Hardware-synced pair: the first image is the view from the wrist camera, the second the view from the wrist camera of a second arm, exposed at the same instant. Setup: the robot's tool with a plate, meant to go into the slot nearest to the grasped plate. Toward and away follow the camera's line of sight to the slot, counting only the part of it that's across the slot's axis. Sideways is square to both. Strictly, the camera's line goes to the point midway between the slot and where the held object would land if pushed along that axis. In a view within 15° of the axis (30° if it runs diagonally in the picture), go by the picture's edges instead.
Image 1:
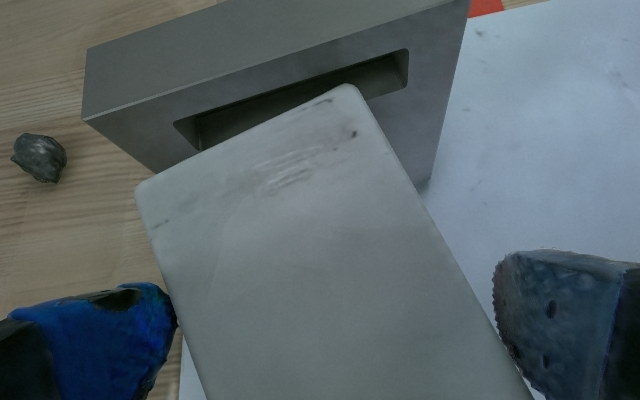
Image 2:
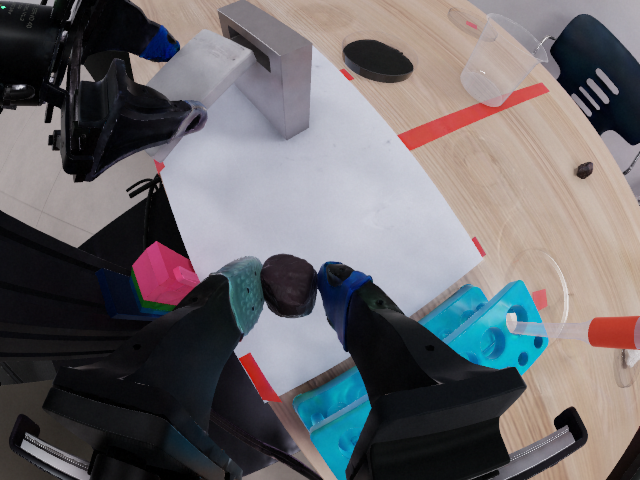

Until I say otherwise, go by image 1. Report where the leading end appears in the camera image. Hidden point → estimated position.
(247, 138)
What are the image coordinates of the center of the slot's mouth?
(293, 104)
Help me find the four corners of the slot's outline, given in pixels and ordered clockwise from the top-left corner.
(169, 122), (409, 45), (407, 87), (198, 152)
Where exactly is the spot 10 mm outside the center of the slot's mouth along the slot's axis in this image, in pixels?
(300, 133)
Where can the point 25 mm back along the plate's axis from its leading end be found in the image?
(286, 222)
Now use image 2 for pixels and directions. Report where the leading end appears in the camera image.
(229, 42)
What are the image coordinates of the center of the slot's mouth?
(247, 46)
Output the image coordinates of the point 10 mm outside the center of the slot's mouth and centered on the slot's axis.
(236, 52)
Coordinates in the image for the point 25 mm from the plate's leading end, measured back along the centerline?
(206, 63)
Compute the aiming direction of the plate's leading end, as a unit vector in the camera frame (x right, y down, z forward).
[0.64, -0.76, 0.03]
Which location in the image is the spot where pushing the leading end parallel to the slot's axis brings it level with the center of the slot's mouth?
(238, 38)
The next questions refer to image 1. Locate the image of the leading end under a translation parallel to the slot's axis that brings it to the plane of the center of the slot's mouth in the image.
(243, 115)
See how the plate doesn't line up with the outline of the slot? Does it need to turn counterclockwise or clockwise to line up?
counterclockwise
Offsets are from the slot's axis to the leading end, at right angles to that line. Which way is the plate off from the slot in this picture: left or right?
left
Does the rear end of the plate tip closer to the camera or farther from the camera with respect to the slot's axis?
Farther
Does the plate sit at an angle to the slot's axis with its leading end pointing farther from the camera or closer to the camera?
Closer
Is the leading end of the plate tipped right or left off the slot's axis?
Left
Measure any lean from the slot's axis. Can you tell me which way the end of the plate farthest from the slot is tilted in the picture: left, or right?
Right
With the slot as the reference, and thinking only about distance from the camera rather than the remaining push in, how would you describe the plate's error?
Further from the camera than the target
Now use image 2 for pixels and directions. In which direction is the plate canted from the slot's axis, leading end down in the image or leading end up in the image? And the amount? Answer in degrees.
17° up
